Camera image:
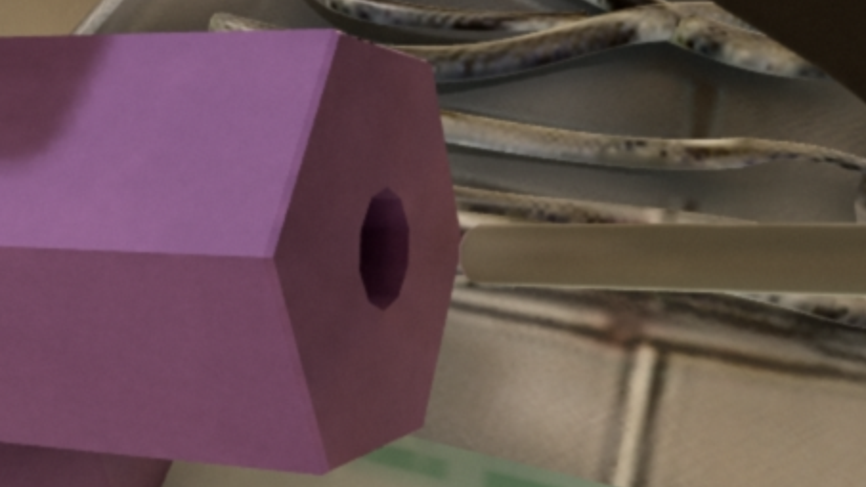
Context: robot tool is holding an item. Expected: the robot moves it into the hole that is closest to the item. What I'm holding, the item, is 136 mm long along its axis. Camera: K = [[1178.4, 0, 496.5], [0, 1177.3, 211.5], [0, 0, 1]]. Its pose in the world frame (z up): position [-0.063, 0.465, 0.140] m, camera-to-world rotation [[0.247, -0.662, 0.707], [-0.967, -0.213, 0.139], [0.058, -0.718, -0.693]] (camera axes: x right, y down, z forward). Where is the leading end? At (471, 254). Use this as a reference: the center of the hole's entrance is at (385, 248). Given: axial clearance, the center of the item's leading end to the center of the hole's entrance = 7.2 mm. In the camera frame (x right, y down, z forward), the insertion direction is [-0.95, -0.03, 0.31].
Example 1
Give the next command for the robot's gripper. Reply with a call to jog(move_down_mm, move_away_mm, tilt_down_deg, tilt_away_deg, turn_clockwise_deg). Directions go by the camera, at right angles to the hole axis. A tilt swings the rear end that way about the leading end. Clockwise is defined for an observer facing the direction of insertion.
jog(-0.2, -2.6, 1, 11, 0)
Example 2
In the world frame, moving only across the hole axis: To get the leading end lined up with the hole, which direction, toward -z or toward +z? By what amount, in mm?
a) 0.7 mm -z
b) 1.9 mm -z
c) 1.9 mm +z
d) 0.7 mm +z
c
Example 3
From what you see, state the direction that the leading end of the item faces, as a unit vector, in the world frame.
[0.12, 0.91, -0.39]
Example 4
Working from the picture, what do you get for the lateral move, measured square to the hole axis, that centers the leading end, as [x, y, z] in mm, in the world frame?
[-1.7, 0.5, 1.9]
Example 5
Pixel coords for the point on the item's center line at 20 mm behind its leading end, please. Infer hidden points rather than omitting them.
(685, 257)
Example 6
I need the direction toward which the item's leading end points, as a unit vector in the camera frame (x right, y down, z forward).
[-0.88, 0.00, 0.48]
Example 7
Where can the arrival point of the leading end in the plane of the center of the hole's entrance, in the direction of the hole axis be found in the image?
(396, 251)
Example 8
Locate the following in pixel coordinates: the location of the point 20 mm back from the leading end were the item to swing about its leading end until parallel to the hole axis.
(696, 263)
